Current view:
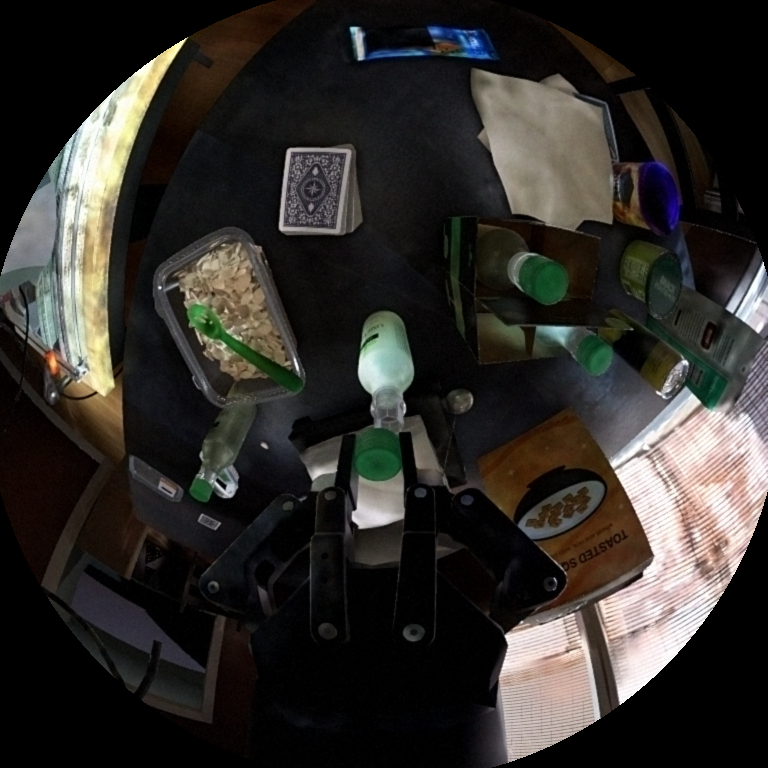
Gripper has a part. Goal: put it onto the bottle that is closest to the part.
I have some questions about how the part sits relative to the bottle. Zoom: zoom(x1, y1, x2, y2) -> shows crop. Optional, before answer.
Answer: zoom(300, 340, 460, 500)
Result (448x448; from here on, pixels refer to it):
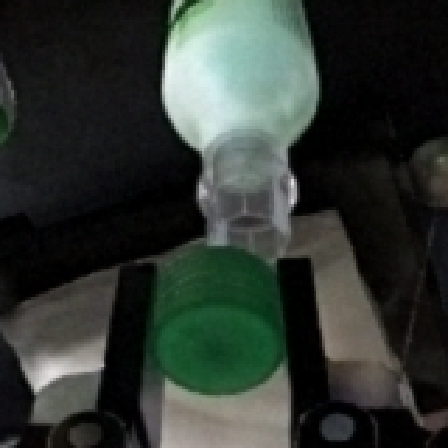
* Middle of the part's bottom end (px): x=218, y=292
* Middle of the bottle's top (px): x=249, y=241
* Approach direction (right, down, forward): [-0.02, -0.57, 0.82]
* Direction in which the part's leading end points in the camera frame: [-0.01, -0.43, 0.90]
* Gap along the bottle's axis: 27.7 mm
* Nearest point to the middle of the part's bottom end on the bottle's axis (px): x=253, y=331
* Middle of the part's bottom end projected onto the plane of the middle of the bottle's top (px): x=218, y=202
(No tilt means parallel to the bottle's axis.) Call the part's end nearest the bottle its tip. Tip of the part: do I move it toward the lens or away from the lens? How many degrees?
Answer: Toward the lens, 9°
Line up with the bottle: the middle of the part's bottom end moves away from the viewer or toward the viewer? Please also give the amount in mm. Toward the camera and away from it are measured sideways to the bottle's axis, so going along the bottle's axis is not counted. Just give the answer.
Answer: 12.9 mm away
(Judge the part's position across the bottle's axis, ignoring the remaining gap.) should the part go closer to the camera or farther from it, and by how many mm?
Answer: farther from the camera, 12.9 mm
